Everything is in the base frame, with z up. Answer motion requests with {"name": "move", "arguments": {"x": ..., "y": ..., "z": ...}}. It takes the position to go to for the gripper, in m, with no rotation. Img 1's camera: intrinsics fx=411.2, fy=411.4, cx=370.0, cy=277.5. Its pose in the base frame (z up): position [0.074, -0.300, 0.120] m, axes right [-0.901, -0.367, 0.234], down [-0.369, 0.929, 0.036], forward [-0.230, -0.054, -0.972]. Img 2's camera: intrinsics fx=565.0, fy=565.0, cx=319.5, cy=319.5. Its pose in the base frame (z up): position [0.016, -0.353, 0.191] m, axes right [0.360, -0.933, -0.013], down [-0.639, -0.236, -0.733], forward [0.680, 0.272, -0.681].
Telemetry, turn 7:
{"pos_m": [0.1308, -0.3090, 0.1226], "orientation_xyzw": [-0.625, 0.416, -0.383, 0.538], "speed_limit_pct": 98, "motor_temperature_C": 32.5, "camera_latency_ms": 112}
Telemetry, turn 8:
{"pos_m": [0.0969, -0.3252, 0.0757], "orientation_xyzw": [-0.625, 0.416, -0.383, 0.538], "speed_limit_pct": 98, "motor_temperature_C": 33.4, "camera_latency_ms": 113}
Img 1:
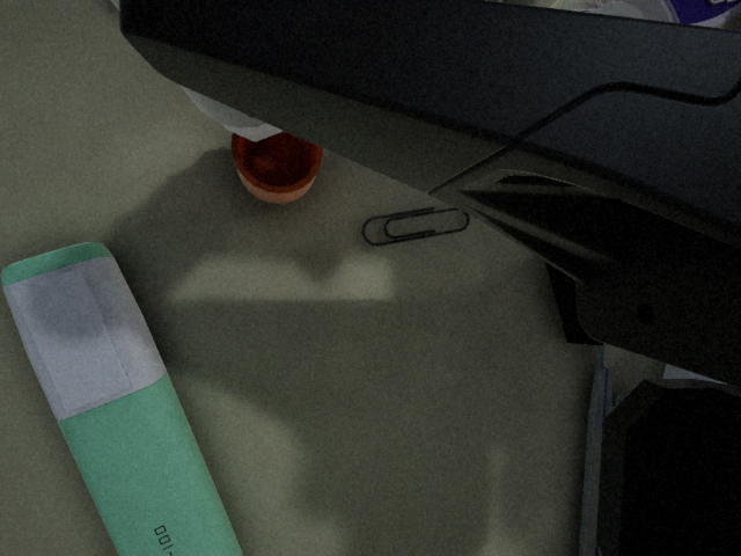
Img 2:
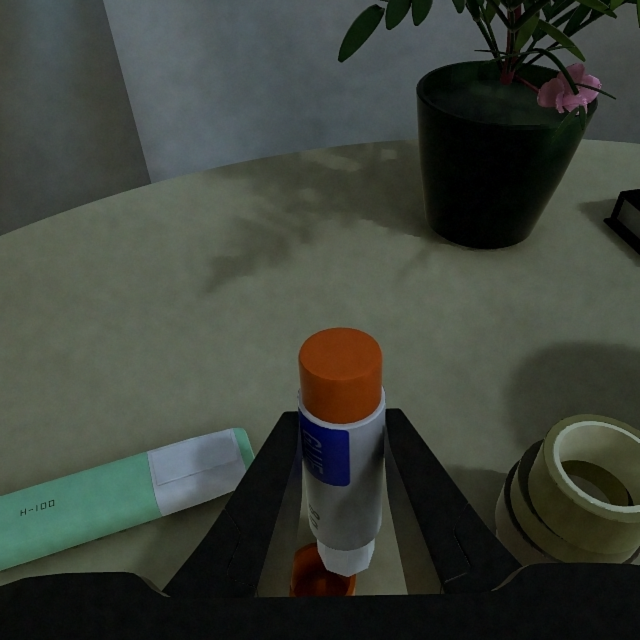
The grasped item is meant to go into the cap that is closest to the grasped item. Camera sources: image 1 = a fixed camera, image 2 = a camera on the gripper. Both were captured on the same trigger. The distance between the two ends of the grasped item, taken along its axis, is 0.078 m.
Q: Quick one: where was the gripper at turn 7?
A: [0.1308, -0.3090, 0.1226]
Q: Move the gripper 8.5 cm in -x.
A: {"name": "move", "arguments": {"x": 0.0119, "y": -0.3252, "z": 0.0757}}
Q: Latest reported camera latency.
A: 113 ms
